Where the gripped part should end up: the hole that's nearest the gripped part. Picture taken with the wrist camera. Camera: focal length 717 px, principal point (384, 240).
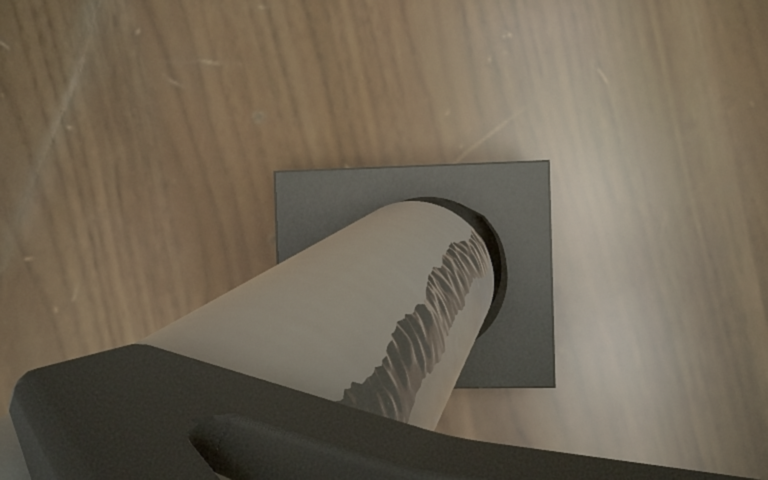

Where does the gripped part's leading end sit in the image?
(414, 279)
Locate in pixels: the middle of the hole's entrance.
(426, 276)
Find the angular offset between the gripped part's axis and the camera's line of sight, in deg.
19
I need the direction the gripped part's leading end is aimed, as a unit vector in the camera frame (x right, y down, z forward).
[0.27, -0.19, 0.95]
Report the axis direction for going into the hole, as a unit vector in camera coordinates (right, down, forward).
[0.11, -0.02, 0.99]
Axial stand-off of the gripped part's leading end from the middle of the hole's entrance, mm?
Unclear from nearly end-on: roughly 3 to 25 mm. A side view would settle it.
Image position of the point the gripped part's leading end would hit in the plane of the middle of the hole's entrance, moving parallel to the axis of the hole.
(415, 277)
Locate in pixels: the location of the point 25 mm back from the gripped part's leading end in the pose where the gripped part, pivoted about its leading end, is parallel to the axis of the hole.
(407, 287)
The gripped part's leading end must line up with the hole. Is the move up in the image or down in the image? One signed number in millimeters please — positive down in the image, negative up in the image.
0
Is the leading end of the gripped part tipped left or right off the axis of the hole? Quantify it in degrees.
9 deg right
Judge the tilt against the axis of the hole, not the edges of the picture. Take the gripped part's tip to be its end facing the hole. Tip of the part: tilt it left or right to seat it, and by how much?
Left by 9°
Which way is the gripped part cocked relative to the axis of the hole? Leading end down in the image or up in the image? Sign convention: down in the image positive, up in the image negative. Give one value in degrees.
-10
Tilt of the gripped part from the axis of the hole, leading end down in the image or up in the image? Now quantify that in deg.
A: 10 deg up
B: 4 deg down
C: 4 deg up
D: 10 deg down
A
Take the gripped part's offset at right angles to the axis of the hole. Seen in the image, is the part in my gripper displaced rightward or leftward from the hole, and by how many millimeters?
Leftward, 3 mm
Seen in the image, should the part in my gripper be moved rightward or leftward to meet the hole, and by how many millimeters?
Rightward, 3 mm
